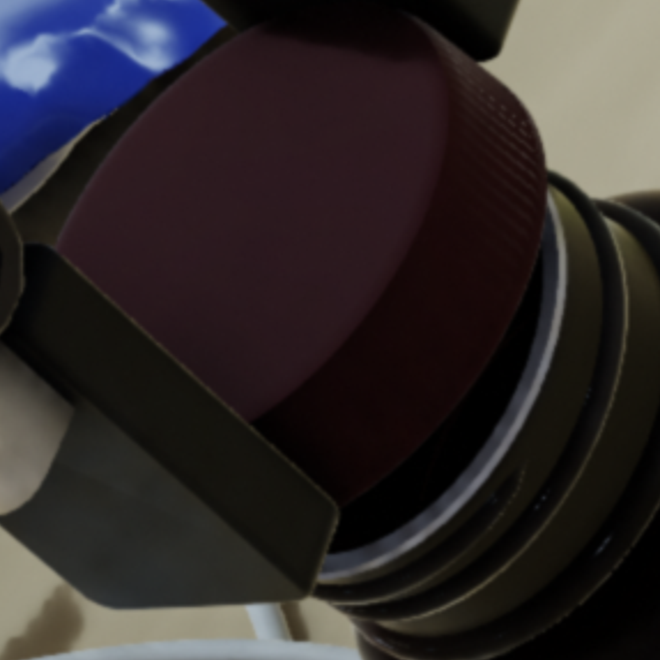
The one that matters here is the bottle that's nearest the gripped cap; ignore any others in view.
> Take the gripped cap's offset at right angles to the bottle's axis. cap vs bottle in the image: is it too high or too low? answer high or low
high
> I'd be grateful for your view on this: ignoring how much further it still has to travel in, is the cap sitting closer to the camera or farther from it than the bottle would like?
farther
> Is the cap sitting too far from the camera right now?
Yes
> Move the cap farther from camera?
No
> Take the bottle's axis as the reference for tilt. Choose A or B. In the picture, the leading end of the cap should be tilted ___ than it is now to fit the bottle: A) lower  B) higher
B
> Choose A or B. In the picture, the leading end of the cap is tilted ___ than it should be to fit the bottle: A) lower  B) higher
A
